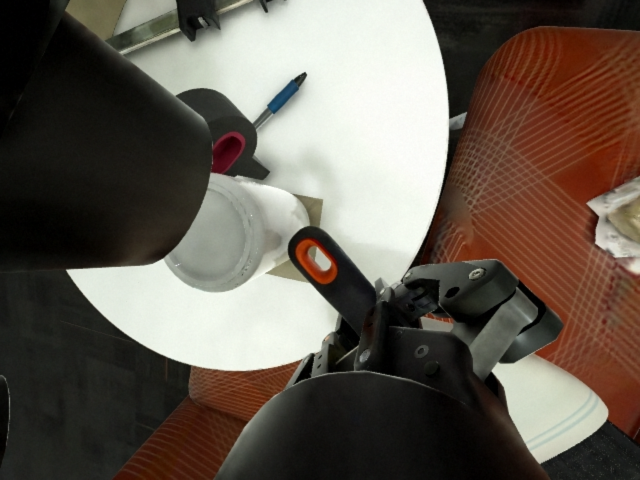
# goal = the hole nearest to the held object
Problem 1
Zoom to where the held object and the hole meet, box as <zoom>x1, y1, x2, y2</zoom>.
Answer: <zoom>160, 70, 410, 320</zoom>
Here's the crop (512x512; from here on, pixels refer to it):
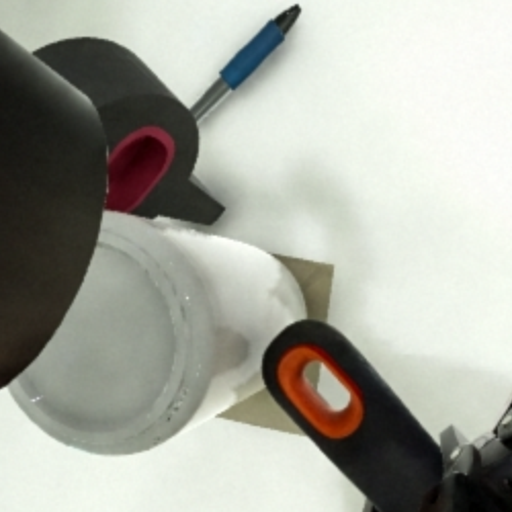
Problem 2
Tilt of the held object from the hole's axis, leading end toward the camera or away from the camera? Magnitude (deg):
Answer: 0 degrees
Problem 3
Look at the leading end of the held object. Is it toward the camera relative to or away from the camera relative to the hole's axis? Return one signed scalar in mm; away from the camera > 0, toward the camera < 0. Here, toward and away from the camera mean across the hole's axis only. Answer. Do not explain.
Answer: 2
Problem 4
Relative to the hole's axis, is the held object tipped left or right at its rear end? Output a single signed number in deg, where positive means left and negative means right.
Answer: -1
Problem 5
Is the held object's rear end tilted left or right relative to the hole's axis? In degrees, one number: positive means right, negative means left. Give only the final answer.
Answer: 1
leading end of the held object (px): (277, 335)
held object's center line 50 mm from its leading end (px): (366, 424)
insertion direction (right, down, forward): [-0.69, -0.73, 0.04]
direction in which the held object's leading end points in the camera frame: [-0.70, -0.71, 0.04]
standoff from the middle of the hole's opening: 87 mm
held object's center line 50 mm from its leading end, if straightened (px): (364, 426)
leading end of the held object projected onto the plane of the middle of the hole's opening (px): (131, 179)
